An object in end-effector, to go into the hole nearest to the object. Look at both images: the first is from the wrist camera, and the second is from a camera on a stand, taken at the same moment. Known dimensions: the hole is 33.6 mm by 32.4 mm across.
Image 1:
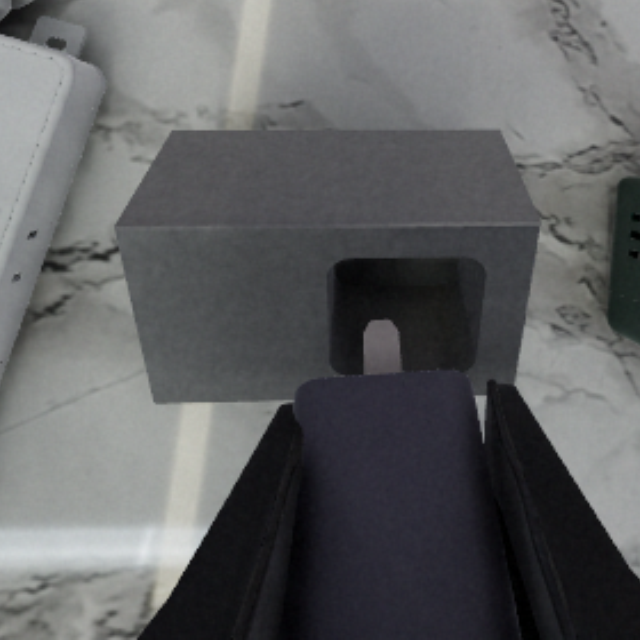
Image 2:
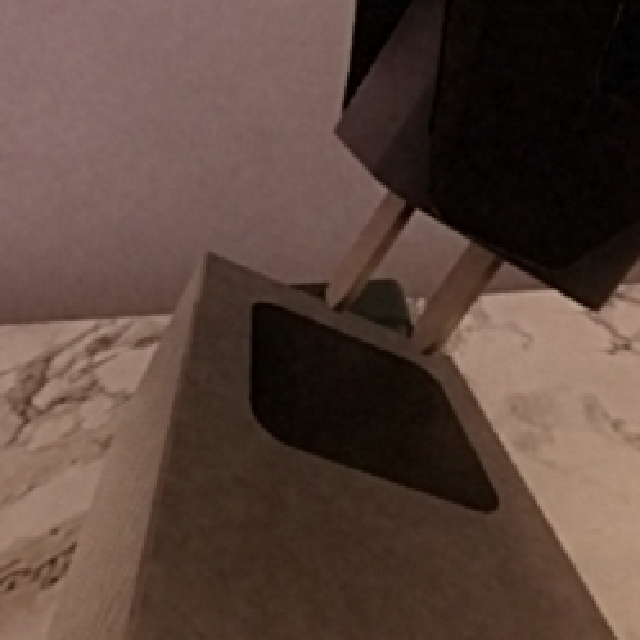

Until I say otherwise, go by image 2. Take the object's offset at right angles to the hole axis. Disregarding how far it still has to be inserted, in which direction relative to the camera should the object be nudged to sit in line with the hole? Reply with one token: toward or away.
away
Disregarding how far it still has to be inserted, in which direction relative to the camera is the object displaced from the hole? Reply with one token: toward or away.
toward
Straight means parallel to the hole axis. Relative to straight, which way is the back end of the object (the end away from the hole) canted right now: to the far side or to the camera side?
Far side
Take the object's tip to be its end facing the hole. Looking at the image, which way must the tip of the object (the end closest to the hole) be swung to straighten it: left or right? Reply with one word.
right
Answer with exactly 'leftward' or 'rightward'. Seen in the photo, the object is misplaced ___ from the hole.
leftward
